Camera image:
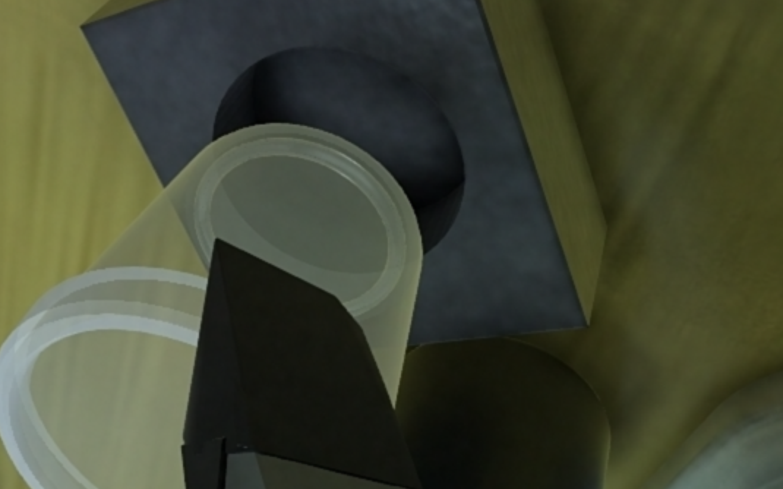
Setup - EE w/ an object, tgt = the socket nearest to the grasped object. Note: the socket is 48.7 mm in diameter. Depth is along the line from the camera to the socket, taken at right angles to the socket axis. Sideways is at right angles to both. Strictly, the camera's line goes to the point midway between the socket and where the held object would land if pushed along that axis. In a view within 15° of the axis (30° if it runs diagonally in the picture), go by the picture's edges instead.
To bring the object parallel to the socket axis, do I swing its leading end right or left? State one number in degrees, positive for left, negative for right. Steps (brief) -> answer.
Leading end at [299, 228]
50 mm back along its center line: [194, 430]
If it were straight, that would be at [186, 425]
The difference has a component of 9.9 px right
At about 7.12 px/mm, that's 9.9 / 7.12 = 1.4 mm
Its back end leans asin(1.4 / 50) = 2° that way, so its leading end points left
=> -2

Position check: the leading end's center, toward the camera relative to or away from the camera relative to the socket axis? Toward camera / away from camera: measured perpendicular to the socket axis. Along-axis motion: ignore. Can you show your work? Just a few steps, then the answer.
Leading end at [299, 228], socket at [333, 167]
Gap along the axis ≈ 17.6 mm
Pushed straight in, it lands at [329, 176]
Its miss has a component of 9.9 px away from the camera
Scale that way ≈ 4.36 px/mm
Offset = 9.9 / 4.36 = 2.3 mm
=> away
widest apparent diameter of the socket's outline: 262 px
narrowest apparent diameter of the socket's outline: 215 px
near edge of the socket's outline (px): [392, 65]
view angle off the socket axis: 36°
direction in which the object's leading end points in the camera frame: [0.35, -0.60, 0.72]
